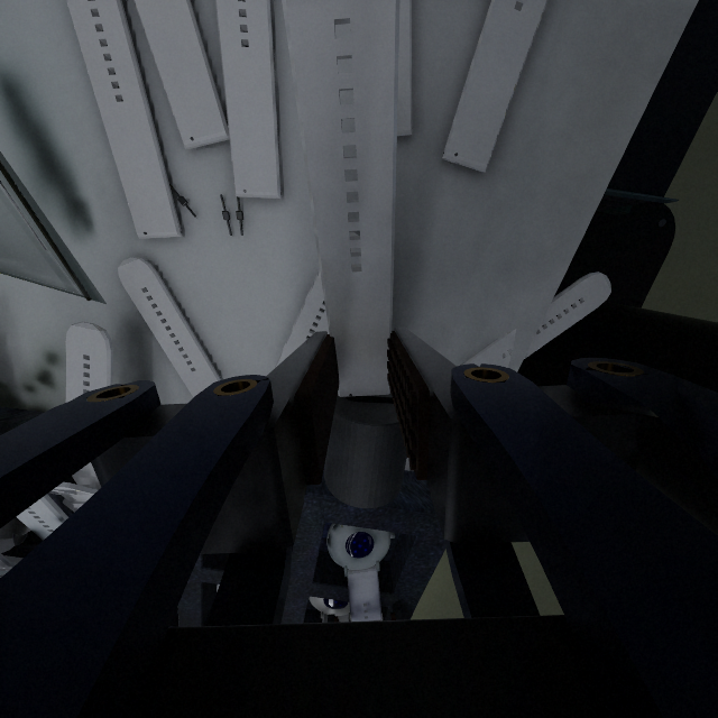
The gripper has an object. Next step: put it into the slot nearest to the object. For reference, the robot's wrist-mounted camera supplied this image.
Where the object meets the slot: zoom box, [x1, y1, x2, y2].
[260, 160, 550, 450]
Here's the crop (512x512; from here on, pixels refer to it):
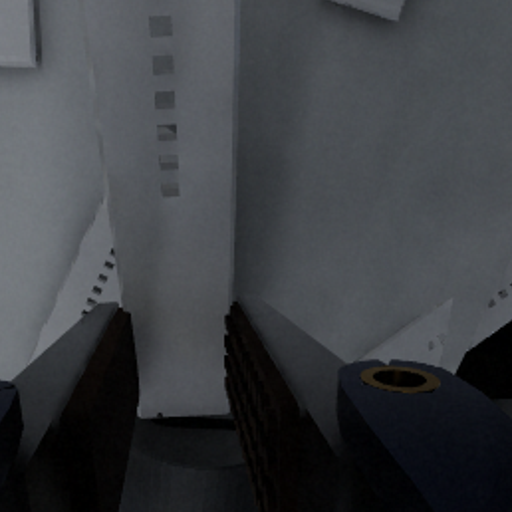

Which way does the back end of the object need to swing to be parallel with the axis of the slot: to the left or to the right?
right

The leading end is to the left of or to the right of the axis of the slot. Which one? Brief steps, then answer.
Leading end at [183, 413], slot at [197, 422]
Gap along the axis ≈ 2.8 mm
Pushed straight in, it lands at [182, 423]
Its miss has a component of 14.9 px to the left
Scale that way ≈ 4.14 px/mm
Offset = 14.9 / 4.14 = 3.6 mm
Final answer: left

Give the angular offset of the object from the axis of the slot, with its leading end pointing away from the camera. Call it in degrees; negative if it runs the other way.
20
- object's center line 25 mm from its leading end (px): [178, 330]
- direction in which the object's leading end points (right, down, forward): [0.05, 0.76, 0.65]
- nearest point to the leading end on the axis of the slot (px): [198, 412]
